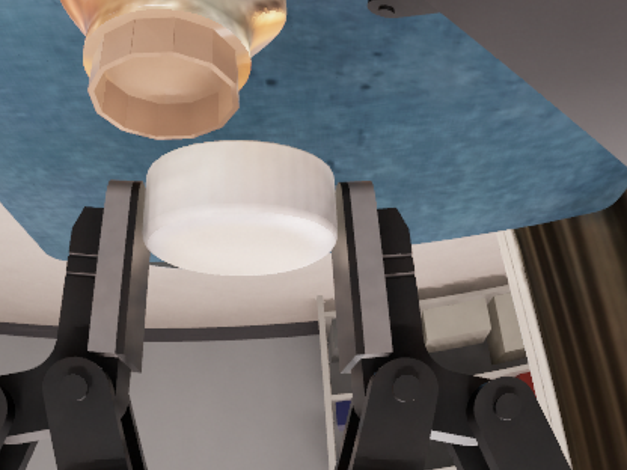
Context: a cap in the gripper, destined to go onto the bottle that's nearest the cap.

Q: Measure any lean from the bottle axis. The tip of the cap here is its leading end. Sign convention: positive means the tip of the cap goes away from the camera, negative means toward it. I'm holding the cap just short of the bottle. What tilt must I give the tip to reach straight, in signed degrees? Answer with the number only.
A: 2

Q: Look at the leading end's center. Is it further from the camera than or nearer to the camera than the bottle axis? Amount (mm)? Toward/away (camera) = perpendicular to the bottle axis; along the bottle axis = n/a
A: Further, 2.2 mm

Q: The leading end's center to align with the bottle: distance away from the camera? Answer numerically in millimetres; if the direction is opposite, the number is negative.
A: -2.2

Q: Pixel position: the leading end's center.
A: (239, 183)

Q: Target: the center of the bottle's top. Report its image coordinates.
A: (163, 100)

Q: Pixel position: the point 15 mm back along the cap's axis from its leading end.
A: (240, 247)

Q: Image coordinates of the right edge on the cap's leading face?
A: (332, 184)

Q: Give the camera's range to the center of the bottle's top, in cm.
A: 15.2 cm

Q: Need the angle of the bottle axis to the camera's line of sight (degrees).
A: 55°

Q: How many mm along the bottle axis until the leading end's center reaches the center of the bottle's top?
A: 20.1 mm

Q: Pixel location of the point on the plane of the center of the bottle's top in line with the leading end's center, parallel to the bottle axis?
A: (238, 108)

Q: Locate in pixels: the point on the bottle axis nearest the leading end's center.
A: (158, 176)

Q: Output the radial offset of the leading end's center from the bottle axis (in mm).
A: 17.8 mm
